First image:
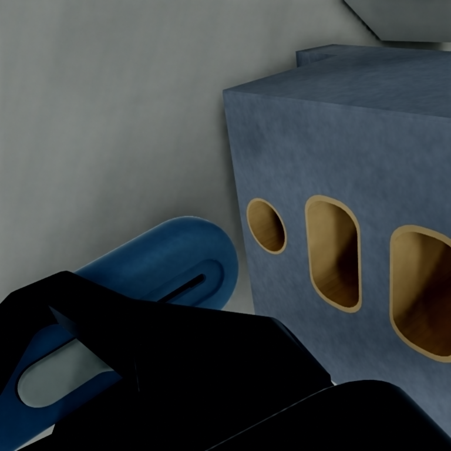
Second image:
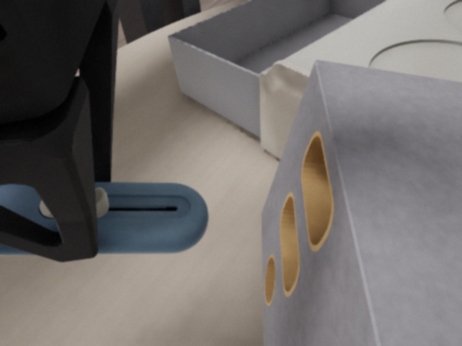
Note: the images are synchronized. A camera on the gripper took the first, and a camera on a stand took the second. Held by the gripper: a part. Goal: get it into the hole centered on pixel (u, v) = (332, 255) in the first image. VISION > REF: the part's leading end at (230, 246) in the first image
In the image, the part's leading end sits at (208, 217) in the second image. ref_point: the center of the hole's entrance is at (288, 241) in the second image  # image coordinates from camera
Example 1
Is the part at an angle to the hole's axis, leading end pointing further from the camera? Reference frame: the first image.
no

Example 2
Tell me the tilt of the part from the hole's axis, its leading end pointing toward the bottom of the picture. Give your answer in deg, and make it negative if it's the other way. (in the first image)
-4

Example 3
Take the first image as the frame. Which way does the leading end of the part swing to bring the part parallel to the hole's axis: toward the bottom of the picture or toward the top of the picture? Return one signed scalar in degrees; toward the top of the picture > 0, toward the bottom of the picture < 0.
-4

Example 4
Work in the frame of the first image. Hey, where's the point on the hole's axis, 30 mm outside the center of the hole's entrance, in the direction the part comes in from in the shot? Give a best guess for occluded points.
(259, 299)

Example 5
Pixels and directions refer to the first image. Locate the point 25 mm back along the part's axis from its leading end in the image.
(155, 292)

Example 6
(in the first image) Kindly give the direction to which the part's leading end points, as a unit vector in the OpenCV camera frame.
[0.79, -0.46, 0.40]

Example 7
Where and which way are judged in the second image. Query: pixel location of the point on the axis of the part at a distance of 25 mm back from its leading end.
(146, 216)

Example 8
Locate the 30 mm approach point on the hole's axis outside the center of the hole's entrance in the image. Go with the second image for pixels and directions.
(208, 232)

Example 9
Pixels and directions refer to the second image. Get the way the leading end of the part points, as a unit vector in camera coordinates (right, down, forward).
[0.99, 0.02, 0.13]

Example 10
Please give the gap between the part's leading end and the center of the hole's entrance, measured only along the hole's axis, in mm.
30

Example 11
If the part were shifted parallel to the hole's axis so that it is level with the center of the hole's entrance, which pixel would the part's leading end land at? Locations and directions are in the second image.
(280, 225)

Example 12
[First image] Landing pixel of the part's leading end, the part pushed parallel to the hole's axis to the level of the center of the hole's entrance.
(307, 207)
